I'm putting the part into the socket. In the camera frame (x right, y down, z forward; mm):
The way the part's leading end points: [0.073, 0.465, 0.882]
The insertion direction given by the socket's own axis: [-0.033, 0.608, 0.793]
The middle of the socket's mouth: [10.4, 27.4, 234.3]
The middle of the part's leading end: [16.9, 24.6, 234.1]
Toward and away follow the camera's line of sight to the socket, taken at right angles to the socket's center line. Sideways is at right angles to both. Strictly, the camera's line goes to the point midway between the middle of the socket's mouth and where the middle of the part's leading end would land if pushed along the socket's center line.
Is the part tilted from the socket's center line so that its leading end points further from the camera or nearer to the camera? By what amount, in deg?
11° further
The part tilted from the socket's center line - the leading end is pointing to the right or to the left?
Right
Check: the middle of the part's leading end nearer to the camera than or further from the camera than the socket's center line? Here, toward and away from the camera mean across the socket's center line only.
Further
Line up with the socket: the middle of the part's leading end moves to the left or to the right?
Left
